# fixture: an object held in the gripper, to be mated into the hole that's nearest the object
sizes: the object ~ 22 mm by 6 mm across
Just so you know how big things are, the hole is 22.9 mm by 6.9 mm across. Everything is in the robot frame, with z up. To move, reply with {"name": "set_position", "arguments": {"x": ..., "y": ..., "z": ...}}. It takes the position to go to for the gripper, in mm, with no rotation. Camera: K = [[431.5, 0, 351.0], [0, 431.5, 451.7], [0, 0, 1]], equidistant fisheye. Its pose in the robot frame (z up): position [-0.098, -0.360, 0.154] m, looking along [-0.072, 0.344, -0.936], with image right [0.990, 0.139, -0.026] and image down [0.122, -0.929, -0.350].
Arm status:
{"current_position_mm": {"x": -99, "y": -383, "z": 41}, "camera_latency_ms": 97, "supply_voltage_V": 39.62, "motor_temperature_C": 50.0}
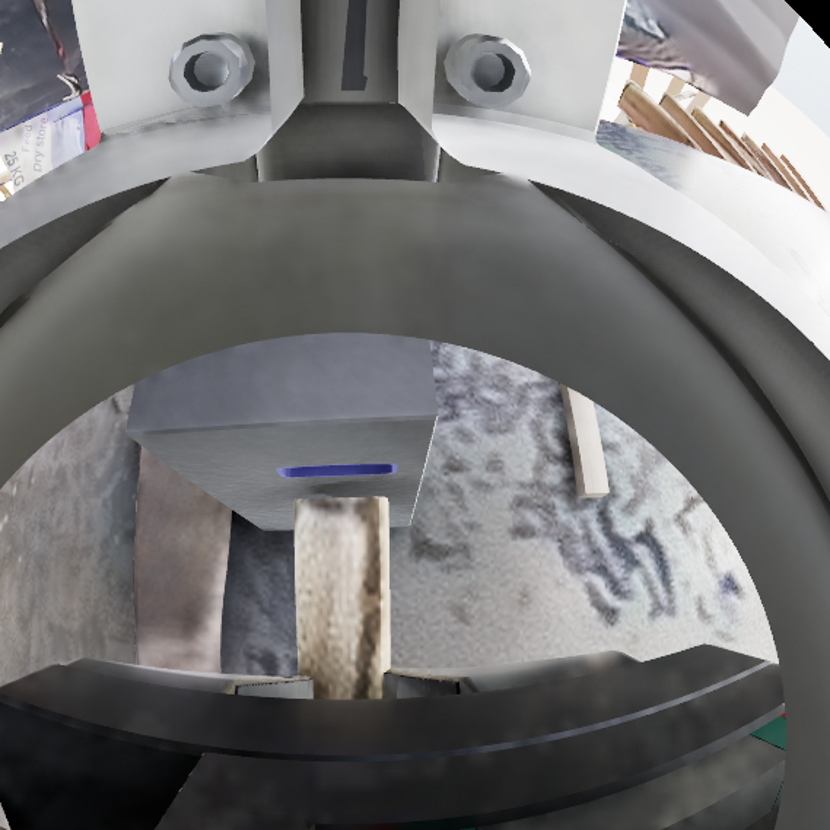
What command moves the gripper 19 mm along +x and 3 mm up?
{"name": "set_position", "arguments": {"x": -80, "y": -383, "z": 44}}
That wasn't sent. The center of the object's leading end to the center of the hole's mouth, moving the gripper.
{"name": "set_position", "arguments": {"x": -100, "y": -379, "z": 49}}
